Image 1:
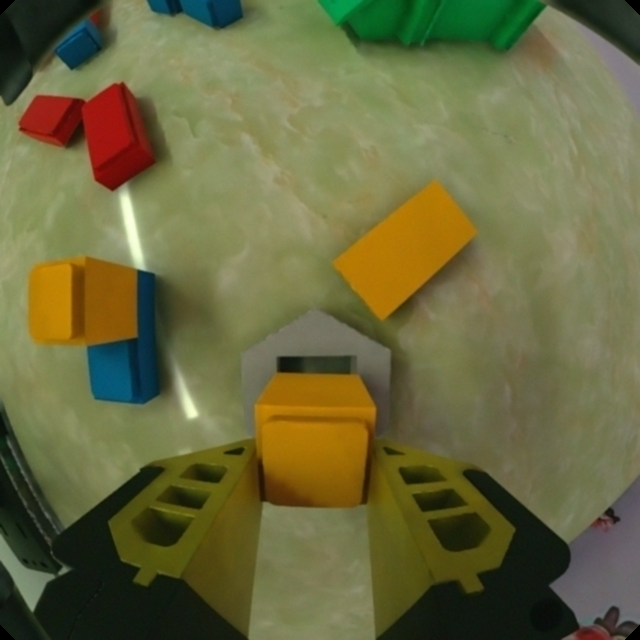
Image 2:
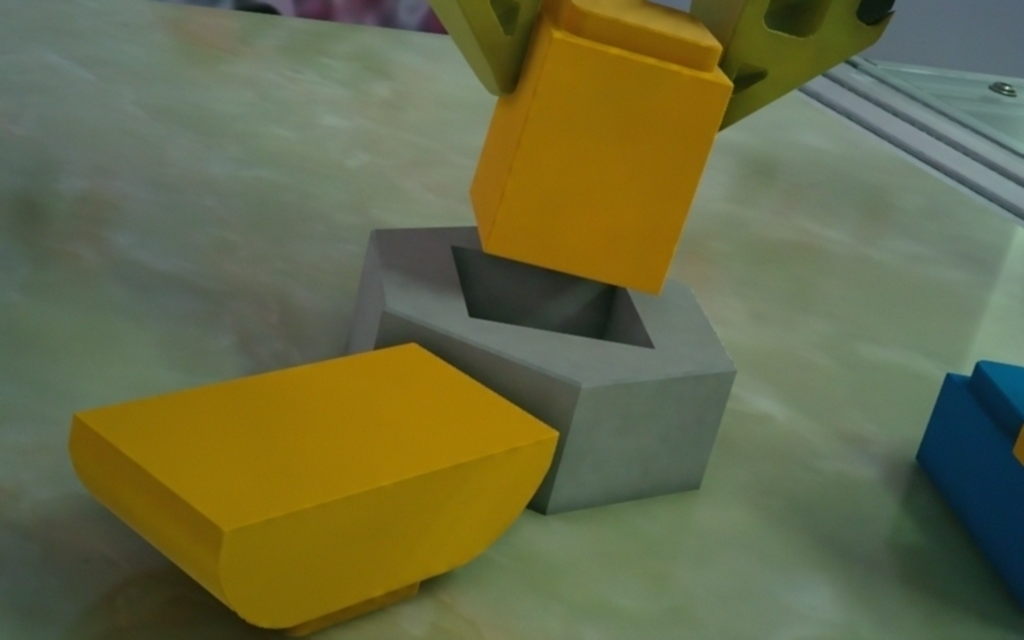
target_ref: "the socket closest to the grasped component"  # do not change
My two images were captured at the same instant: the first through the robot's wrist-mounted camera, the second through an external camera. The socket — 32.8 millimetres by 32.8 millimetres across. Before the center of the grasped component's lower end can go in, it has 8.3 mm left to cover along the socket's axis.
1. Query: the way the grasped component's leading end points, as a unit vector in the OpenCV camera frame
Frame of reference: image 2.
[-0.29, 0.89, 0.34]

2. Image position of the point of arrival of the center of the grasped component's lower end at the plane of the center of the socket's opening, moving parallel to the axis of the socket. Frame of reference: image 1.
(315, 406)

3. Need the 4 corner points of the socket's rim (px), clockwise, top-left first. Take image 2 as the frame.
(450, 244), (620, 275), (655, 349), (468, 317)

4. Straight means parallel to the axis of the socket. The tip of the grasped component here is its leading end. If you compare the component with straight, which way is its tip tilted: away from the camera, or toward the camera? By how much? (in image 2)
Toward the camera, 2 degrees

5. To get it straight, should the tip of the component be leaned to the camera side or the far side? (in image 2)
Lean it 2° to the far side.

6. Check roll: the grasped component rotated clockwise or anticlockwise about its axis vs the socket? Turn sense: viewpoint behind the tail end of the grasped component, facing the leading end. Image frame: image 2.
Clockwise

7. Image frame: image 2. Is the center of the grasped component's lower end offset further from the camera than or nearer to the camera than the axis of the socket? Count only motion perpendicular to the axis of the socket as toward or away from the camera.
Further

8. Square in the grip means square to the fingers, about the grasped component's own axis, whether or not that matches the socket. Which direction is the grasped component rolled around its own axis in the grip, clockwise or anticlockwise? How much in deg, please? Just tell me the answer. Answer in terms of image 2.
1° clockwise

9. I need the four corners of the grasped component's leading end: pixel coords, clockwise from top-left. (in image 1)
(275, 372), (358, 374), (354, 449), (276, 447)

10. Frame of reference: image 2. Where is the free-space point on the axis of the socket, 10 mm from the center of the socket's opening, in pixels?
(563, 243)

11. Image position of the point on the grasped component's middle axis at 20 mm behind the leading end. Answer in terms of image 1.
(315, 433)

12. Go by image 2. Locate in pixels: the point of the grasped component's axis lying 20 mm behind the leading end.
(595, 138)

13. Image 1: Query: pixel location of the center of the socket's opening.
(317, 395)

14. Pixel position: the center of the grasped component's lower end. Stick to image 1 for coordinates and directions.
(316, 413)

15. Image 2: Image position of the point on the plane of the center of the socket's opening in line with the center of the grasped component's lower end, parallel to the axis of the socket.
(549, 285)

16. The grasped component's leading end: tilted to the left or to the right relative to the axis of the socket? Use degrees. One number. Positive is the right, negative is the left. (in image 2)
-3

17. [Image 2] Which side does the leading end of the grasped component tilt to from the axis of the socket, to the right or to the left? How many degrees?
3° left

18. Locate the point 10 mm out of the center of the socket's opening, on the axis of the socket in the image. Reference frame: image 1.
(318, 402)

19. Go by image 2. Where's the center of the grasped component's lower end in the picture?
(560, 242)

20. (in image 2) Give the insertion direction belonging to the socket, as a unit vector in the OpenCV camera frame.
[-0.24, 0.90, 0.37]

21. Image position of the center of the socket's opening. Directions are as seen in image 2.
(549, 295)

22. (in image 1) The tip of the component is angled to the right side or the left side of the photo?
It is angled to the right side.

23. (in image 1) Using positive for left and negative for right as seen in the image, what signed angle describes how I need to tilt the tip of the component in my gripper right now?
3°

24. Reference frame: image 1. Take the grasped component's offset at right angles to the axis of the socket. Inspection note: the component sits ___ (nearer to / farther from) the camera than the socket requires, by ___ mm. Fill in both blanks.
Farther from, 4.8 mm

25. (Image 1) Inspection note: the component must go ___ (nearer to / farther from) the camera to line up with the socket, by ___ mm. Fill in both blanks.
Nearer to, 4.8 mm
